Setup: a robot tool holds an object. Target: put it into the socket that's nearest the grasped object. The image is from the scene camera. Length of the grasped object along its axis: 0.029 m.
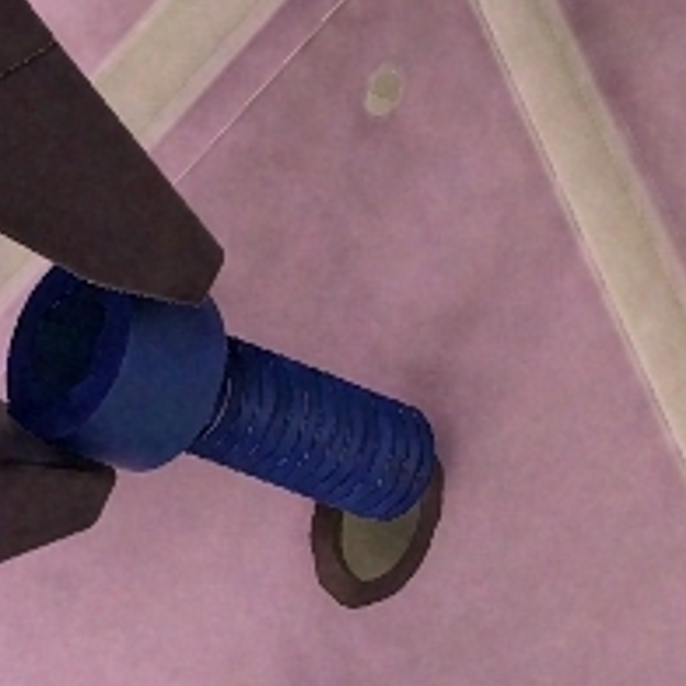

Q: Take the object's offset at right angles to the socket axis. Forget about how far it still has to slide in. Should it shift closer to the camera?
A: No
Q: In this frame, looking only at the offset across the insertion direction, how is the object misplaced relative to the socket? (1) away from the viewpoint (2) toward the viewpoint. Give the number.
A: 2
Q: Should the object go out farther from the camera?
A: Yes
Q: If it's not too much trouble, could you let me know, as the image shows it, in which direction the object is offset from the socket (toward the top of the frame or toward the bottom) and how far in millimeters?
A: Toward the top of the frame, 3.8 mm
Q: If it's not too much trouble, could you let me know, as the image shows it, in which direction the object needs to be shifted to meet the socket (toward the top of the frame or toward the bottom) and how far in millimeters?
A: Toward the bottom of the frame, 3.8 mm
